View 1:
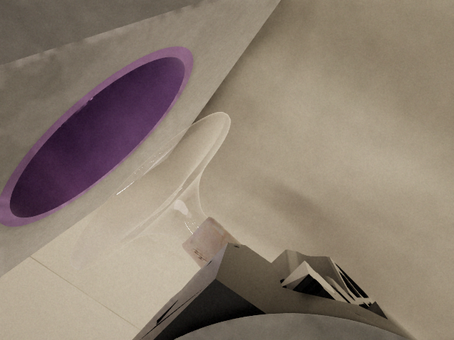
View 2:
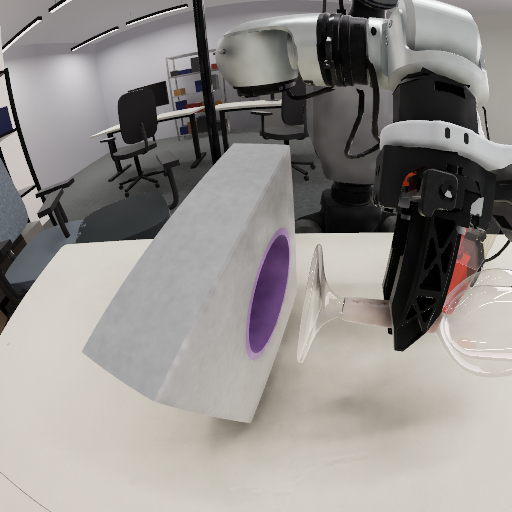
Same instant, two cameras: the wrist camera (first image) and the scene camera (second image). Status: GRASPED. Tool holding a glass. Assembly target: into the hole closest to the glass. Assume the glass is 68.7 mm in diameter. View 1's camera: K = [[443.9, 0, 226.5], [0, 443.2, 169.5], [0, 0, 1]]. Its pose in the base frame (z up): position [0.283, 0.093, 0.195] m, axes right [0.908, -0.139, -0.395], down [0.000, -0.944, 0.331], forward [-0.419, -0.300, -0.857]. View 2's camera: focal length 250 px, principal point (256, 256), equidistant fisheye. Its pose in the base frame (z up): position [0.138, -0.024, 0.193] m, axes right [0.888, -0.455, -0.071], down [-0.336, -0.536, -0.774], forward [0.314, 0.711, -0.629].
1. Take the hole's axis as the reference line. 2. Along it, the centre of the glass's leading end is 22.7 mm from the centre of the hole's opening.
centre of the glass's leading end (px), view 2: (309, 303)
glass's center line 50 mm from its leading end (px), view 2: (393, 314)
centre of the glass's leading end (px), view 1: (153, 189)
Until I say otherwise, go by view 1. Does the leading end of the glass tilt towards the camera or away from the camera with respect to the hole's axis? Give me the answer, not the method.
away
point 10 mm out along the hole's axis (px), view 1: (127, 161)
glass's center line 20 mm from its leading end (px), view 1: (197, 232)
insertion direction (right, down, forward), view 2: [-0.93, -0.18, 0.32]
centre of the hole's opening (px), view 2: (272, 294)
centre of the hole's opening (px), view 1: (106, 140)
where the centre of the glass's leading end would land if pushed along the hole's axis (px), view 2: (272, 295)
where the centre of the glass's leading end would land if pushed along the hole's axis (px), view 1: (106, 140)
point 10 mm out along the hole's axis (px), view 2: (288, 298)
